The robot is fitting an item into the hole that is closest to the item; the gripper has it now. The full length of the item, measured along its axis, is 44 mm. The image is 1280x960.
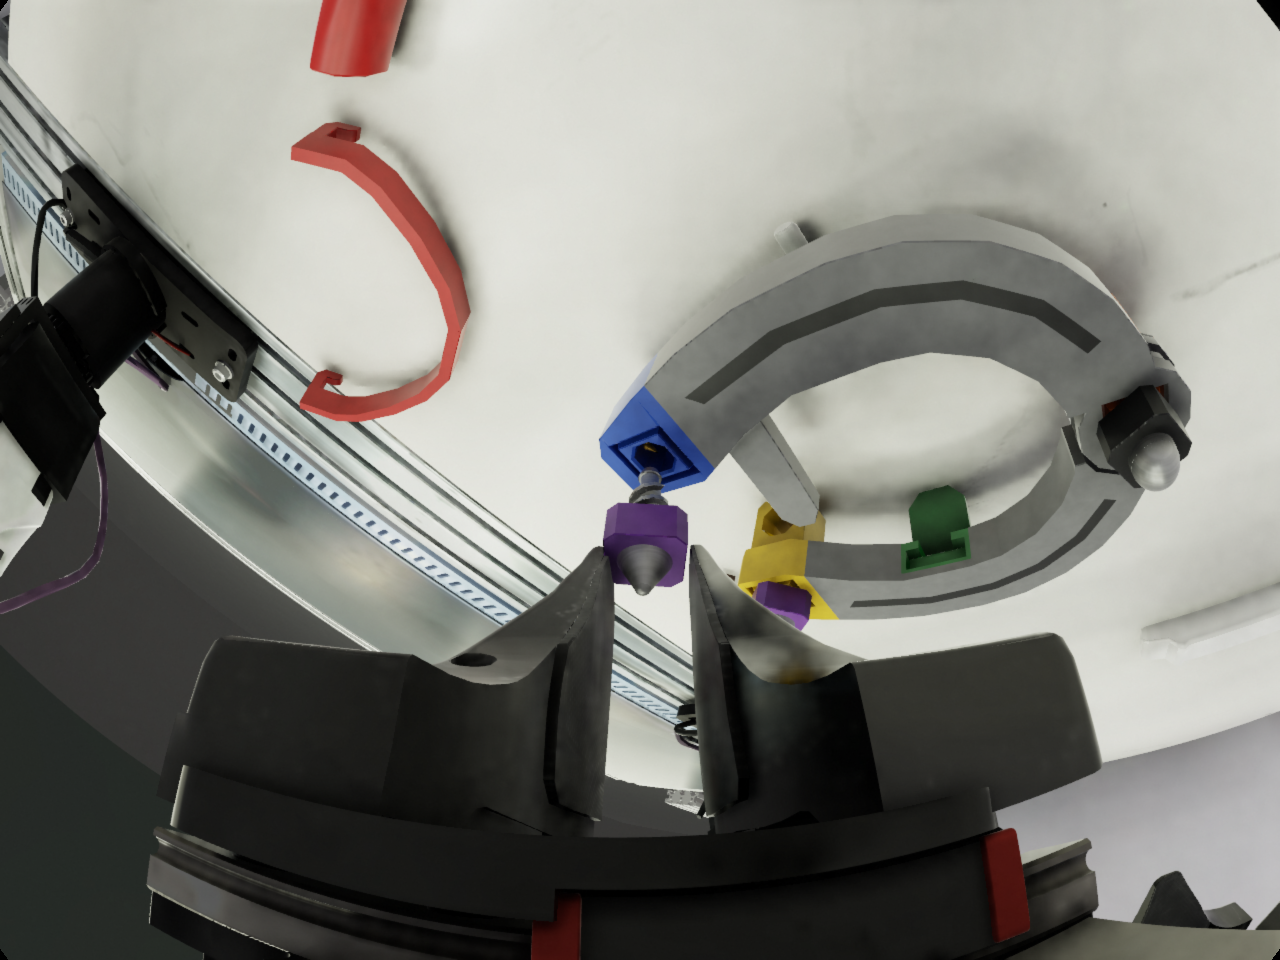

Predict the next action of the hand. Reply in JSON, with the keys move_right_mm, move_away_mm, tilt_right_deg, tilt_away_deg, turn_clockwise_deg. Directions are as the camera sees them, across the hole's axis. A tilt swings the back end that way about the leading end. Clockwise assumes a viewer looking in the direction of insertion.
{"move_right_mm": -0.5, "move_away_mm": -3.9, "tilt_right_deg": -11, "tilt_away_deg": 9, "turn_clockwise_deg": 0}
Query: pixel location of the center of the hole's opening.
[653, 459]
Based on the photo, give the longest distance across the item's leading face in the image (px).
21
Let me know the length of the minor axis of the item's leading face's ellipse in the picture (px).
15
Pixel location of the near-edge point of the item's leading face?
[652, 465]
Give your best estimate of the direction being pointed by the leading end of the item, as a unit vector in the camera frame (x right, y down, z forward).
[0.06, -0.68, 0.73]
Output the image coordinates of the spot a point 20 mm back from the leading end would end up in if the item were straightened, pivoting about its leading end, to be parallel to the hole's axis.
[631, 525]
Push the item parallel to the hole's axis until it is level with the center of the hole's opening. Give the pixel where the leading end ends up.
[652, 467]
